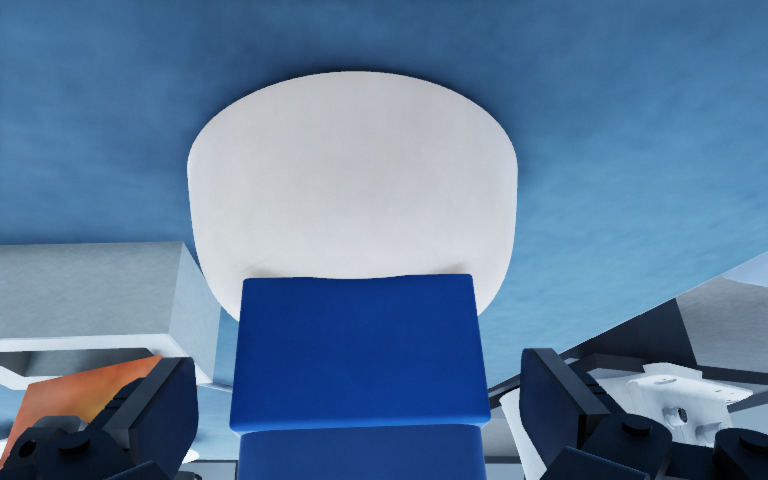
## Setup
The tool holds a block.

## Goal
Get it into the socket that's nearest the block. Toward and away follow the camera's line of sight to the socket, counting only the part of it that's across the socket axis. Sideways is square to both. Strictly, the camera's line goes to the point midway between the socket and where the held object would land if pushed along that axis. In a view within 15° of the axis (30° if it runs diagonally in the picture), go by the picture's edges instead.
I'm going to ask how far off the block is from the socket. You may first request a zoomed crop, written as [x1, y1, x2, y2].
[0, 40, 440, 480]
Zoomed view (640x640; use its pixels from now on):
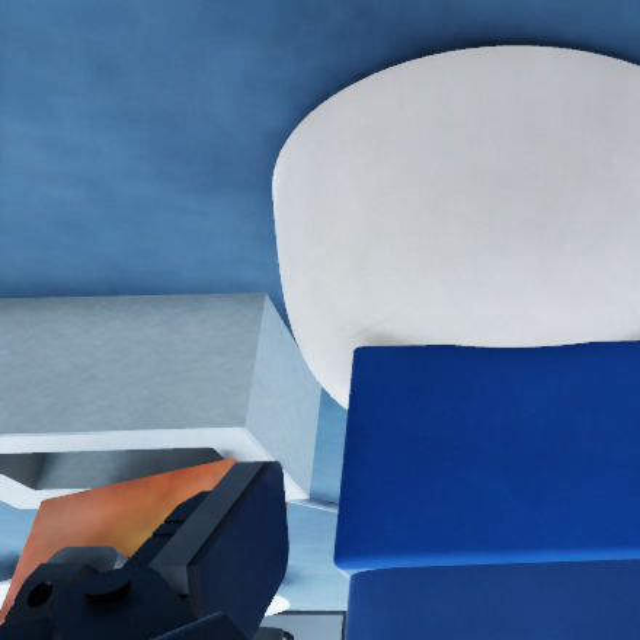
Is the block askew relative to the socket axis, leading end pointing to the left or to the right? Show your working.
Leading end at (168, 502)
10 mm back along its center line: (160, 534)
If it were straight, that would be at (161, 536)
The difference has a component of 2.1 px to the left
At about 3.76 px/mm, that's 2.1 / 3.76 = 0.6 mm
Its tail end leans asin(0.6 / 10) = 3° that way, so its leading end points to the right
Answer: right
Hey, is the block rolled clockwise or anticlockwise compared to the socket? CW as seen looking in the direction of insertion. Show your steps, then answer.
Across its leading end, its midline runs from (76, 522) to (263, 482)
Matched to the socket, that would run from (60, 510) to (274, 495)
So it's rolled about 15° anticlockwise
Answer: anticlockwise
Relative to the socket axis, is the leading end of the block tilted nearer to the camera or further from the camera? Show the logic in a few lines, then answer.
If it were straight, the block would be seen about 76° from end-on
It's seen about 64° from end-on
Its tail end leans 76 - 64 = 12° nearer to the camera, so its leading end points further from the camera
Answer: further
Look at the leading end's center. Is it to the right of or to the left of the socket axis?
right
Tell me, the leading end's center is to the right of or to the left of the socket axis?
right
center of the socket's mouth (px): (117, 469)
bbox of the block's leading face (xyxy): [39, 457, 289, 542]
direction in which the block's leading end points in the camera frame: [-0.09, -0.74, 0.66]
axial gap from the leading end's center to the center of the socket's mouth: 8.1 mm
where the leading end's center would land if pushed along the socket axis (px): (173, 475)
